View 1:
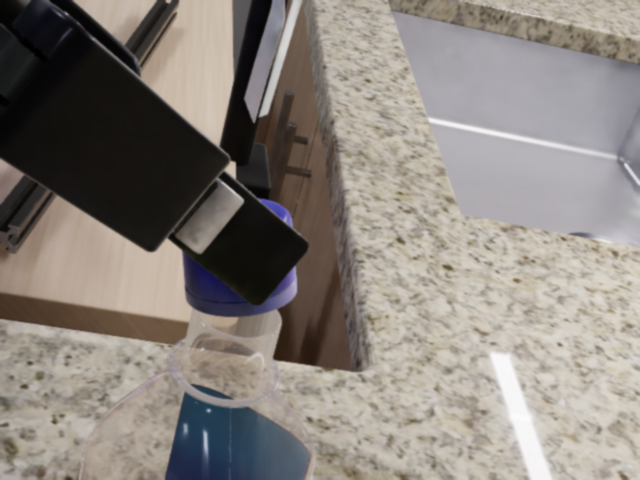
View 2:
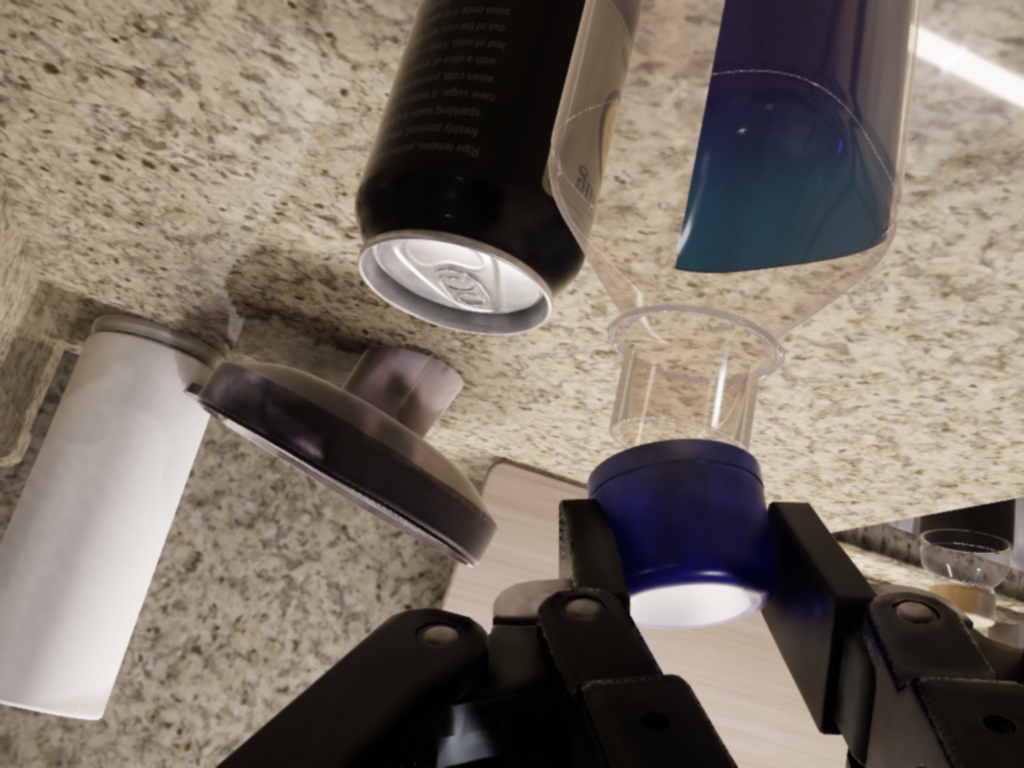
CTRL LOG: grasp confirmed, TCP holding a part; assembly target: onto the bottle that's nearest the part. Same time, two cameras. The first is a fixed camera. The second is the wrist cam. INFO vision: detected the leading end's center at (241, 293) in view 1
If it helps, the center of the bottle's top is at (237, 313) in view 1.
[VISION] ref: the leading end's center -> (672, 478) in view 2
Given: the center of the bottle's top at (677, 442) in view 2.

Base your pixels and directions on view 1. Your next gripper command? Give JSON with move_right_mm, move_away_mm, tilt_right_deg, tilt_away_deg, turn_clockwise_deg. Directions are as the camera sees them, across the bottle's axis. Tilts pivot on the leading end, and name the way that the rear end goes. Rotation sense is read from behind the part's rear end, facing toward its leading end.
{"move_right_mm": 0.3, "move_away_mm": -0.1, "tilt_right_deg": 16, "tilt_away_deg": -7, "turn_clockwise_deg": 0}
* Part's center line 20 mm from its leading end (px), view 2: (685, 586)
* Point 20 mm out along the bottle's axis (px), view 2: (658, 550)
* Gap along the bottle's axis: 6.9 mm
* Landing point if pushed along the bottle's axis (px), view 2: (679, 442)
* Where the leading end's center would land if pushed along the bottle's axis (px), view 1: (236, 313)
